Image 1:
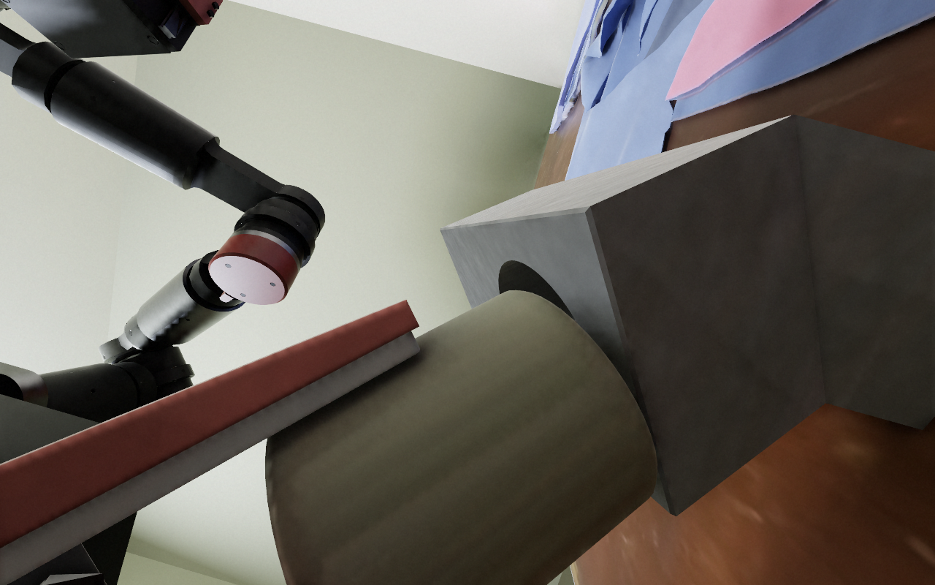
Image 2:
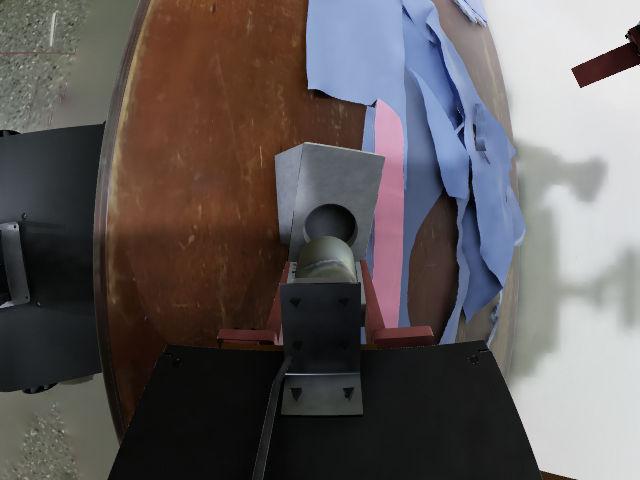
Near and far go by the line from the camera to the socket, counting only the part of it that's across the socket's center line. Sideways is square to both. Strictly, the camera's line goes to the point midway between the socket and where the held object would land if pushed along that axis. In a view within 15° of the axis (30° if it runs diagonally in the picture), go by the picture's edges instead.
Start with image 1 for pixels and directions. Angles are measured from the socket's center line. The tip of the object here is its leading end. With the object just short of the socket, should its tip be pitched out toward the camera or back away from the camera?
Out toward the camera
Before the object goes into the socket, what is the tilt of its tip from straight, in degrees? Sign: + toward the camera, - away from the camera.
-2.9°
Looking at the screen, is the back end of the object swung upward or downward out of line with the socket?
downward
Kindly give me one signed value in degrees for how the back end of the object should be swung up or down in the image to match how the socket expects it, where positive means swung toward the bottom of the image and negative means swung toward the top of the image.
-2.0°
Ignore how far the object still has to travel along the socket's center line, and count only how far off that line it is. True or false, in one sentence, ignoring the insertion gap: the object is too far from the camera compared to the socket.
False, it is not too far from the camera.
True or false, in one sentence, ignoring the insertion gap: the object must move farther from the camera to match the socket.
True, it must move farther from the camera.
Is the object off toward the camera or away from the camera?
toward the camera
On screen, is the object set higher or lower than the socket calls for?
lower
